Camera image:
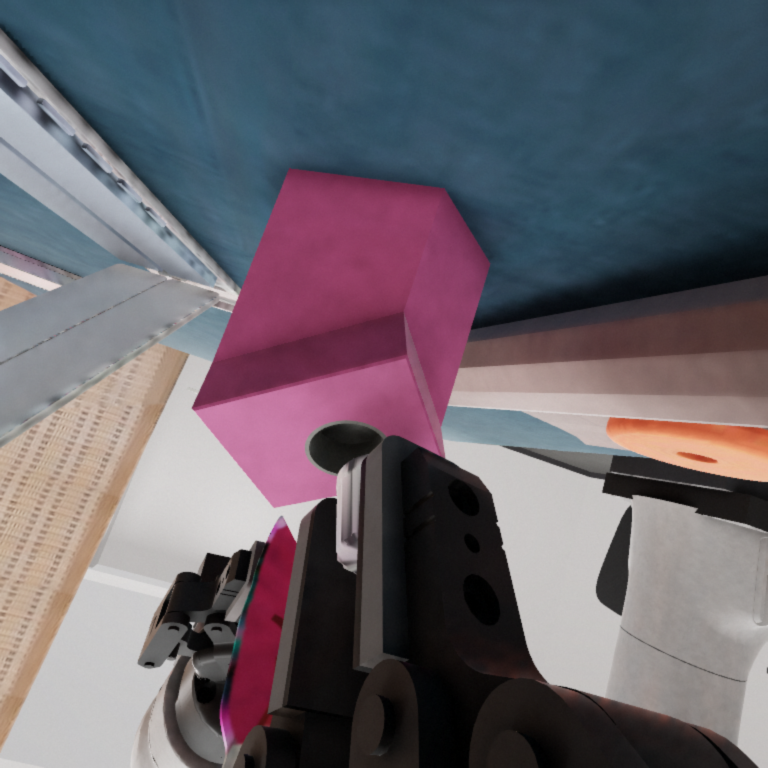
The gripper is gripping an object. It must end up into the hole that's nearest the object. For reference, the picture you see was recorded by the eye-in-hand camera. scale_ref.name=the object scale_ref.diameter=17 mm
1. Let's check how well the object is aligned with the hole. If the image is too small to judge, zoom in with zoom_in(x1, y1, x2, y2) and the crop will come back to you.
zoom_in(240, 340, 510, 610)
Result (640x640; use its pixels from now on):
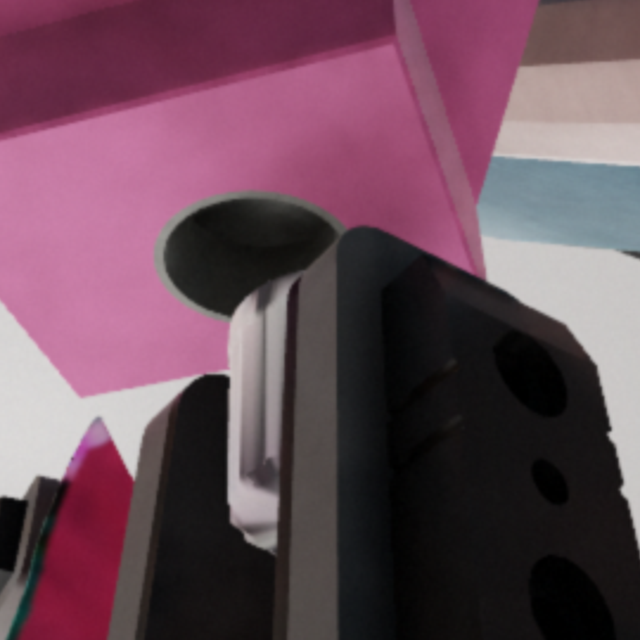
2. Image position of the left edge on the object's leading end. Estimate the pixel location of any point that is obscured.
(229, 334)
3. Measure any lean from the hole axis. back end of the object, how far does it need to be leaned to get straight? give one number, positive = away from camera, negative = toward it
+4.6°
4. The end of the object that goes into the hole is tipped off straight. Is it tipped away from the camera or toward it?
away
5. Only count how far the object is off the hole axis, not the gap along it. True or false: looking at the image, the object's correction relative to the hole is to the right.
False
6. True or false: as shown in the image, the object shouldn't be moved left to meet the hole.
False
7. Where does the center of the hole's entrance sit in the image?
(256, 262)
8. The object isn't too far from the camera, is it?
No, it isn't.
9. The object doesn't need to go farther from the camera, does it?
Yes, it does.
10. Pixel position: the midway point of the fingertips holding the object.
(340, 431)
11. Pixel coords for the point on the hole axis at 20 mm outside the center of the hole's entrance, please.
(245, 433)
